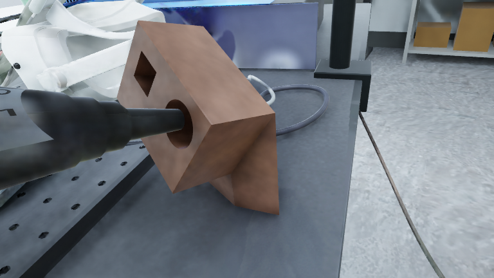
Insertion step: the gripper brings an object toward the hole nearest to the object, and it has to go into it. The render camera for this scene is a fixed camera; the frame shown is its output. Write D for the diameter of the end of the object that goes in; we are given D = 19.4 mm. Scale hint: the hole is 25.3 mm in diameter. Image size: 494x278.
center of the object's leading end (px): (178,119)
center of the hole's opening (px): (177,124)
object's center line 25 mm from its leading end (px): (128,124)
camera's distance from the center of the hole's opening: 16.1 cm
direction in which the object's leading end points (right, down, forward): [0.68, -0.13, 0.72]
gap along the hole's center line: 2.9 mm
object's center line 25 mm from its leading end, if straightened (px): (128,127)
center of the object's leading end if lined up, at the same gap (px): (172,125)
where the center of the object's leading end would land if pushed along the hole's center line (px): (183,118)
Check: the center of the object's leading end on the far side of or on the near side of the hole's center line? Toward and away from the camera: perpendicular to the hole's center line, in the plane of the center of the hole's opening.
near side
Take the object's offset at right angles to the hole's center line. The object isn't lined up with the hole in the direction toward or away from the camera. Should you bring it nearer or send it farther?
Farther
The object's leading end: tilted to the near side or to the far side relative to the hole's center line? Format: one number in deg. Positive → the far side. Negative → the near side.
1
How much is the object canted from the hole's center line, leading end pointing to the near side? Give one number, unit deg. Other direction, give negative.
-1
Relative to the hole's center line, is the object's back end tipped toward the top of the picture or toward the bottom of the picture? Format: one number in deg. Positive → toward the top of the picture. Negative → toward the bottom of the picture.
3
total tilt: 3 degrees
